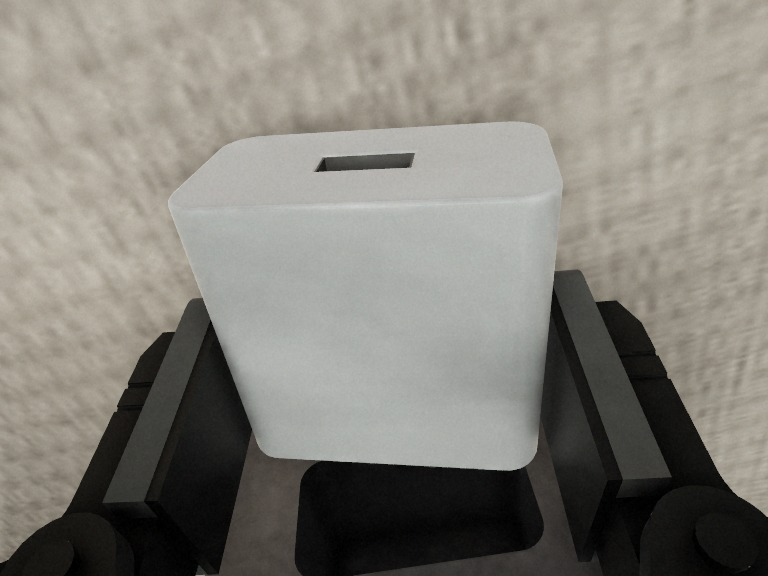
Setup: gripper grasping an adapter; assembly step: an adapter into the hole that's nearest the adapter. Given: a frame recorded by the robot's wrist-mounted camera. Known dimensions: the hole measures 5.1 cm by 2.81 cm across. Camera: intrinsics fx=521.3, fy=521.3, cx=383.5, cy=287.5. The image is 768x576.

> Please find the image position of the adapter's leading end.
(402, 460)

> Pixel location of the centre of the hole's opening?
(412, 500)

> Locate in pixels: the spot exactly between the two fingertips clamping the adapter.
(386, 338)

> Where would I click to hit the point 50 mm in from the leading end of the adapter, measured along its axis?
(374, 254)

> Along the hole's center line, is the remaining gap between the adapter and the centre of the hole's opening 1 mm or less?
No

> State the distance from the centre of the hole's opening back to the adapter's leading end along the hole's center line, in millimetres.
11.3 mm

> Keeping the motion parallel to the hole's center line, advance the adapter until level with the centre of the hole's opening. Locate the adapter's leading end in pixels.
(409, 492)

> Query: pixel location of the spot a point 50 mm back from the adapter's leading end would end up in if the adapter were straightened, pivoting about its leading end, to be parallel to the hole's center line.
(355, 257)

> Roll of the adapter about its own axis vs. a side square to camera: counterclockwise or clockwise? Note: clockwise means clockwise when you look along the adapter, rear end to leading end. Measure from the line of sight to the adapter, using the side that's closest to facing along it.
Clockwise

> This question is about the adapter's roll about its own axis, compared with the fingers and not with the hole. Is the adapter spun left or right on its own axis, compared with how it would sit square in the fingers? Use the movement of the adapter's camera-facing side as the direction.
Left

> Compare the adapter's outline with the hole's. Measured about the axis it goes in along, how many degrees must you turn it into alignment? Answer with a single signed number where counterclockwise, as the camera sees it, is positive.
+12 degrees

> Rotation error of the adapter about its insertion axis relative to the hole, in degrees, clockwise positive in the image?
+12

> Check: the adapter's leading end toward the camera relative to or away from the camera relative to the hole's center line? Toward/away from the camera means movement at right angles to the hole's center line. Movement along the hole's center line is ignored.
Away

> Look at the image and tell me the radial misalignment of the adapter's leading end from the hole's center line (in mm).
2.0 mm
